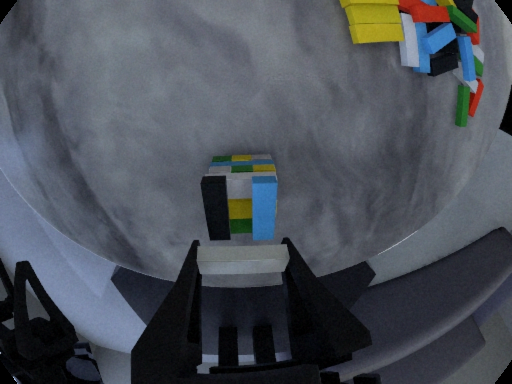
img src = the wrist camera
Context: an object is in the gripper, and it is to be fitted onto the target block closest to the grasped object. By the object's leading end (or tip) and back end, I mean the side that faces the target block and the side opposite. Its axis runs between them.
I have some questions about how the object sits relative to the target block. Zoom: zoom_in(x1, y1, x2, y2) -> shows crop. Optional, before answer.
zoom_in(160, 170, 300, 310)
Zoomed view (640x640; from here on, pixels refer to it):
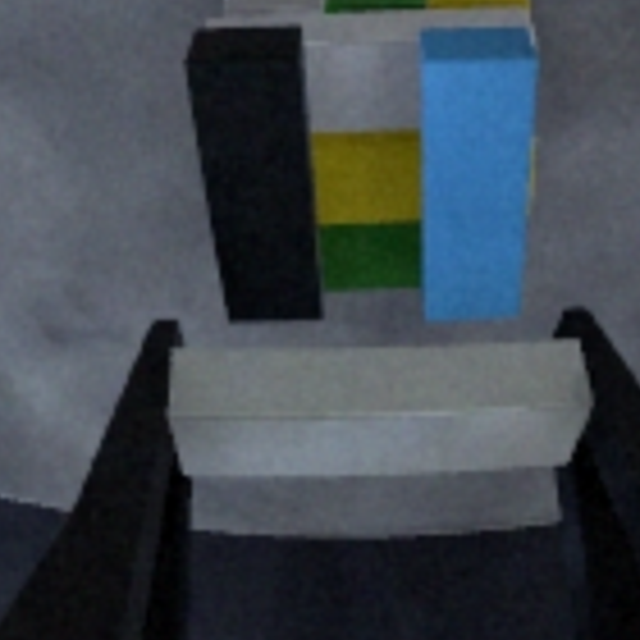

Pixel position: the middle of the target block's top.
(368, 186)

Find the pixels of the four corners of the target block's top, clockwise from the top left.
(311, 145), (421, 142), (421, 223), (317, 227)

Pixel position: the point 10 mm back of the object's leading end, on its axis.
(381, 446)

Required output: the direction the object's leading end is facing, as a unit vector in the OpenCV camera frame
[-0.10, -0.67, 0.74]

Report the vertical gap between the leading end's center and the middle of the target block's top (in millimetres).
42.3

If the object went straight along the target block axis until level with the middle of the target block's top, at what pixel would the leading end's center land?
(369, 184)

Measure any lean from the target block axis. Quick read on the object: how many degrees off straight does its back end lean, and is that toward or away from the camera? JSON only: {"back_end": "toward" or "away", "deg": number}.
{"back_end": "away", "deg": 10}

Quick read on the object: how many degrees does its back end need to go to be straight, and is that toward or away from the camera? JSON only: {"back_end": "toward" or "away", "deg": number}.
{"back_end": "toward", "deg": 10}

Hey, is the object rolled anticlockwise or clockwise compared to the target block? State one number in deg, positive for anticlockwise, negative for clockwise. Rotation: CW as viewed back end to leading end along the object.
-4

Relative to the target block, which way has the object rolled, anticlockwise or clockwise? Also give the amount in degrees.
4 degrees clockwise
